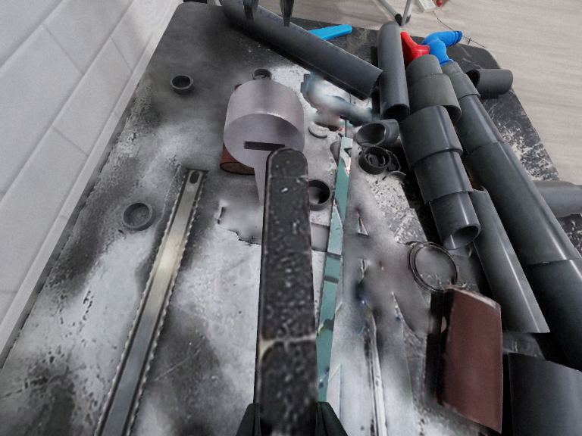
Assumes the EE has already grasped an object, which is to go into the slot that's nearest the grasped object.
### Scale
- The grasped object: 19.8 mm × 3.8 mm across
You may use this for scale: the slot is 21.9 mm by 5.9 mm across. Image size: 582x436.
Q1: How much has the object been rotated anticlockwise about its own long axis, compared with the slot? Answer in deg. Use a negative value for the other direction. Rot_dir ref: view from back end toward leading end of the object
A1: 3
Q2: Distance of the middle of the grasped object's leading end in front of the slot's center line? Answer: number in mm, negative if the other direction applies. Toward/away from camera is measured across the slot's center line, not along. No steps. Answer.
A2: 4.1
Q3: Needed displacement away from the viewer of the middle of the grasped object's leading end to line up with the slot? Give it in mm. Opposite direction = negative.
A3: 4.1
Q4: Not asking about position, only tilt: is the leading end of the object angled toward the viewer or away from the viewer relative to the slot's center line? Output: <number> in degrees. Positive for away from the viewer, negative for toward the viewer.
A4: 2
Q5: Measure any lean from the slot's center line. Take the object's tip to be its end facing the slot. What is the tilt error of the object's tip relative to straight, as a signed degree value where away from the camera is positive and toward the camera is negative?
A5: +2°
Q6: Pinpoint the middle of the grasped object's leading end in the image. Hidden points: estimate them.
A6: (286, 148)
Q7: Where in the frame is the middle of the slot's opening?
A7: (264, 146)
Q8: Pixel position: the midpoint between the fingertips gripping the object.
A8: (285, 424)
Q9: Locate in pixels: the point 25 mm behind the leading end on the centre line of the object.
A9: (286, 191)
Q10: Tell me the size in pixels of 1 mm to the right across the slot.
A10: 1.9
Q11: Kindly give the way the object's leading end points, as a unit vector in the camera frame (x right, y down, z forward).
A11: [-0.01, -0.92, 0.40]
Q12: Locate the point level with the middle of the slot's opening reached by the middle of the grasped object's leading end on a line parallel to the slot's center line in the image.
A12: (286, 142)
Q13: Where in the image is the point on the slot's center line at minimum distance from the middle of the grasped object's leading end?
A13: (264, 152)
